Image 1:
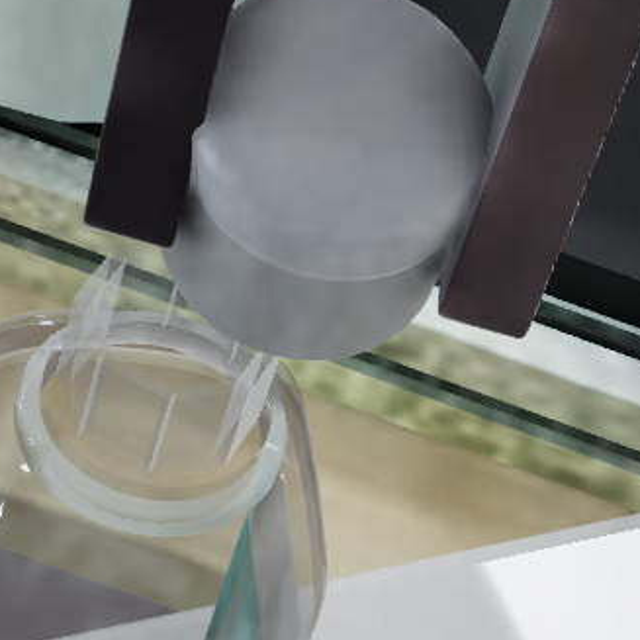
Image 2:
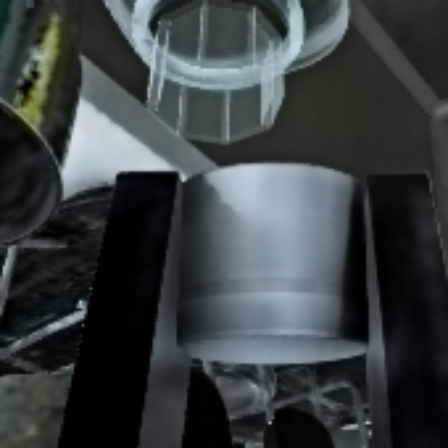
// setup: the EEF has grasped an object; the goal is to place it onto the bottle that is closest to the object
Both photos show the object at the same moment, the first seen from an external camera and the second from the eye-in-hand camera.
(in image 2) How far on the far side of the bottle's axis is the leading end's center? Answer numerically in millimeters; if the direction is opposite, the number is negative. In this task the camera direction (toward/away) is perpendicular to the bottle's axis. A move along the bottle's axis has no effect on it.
+0.1
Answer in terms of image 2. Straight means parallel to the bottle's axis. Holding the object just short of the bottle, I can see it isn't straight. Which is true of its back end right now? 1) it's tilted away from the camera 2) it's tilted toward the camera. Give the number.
1
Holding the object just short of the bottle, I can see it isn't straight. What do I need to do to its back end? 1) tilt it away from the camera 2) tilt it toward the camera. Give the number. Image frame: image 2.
2
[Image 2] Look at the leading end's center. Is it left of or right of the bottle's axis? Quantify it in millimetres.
7.4 mm right
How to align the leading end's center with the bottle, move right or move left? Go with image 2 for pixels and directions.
left
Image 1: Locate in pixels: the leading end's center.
(299, 233)
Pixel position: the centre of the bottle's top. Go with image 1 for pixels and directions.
(180, 318)
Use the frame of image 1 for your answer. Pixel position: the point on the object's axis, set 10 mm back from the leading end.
(323, 169)
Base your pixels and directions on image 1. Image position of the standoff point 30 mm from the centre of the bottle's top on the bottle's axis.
(253, 55)
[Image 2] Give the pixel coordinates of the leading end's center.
(270, 196)
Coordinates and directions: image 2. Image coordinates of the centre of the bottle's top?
(213, 103)
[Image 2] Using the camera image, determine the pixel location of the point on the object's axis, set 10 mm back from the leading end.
(271, 277)
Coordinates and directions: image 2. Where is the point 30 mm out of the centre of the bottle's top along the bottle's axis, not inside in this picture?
(201, 313)
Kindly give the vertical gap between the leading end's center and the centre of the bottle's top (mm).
14.1
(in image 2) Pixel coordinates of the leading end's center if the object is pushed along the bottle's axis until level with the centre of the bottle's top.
(270, 105)
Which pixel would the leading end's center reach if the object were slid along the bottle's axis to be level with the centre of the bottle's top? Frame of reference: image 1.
(263, 347)
